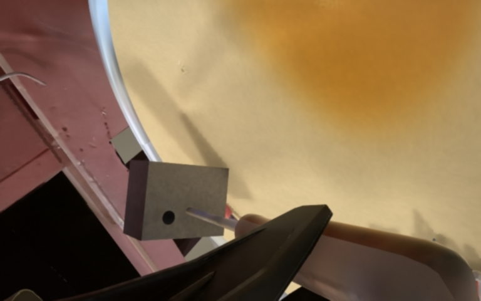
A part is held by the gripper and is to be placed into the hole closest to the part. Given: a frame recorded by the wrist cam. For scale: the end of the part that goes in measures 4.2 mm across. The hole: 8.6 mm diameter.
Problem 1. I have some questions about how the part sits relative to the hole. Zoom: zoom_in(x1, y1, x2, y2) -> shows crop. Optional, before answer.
zoom_in(130, 160, 230, 260)
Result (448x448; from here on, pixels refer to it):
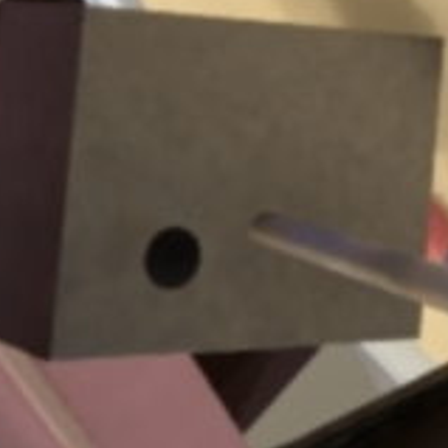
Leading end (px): (264, 227)
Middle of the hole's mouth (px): (172, 258)
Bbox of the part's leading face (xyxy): [249, 212, 278, 242]
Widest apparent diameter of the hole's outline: 65 px
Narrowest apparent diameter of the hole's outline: 55 px
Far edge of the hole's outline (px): (199, 264)
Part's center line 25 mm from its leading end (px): (333, 250)
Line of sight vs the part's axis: 20°
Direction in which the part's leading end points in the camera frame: [-0.45, 0.04, 0.89]
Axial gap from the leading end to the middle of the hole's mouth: 14.8 mm
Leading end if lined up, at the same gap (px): (228, 274)
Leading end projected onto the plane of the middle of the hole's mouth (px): (207, 214)

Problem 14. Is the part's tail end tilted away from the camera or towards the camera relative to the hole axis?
Towards

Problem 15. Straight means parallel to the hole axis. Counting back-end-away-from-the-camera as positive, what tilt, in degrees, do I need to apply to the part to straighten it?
13 degrees

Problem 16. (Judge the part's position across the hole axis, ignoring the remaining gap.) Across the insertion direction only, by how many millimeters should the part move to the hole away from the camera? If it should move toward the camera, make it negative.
-3.2 mm
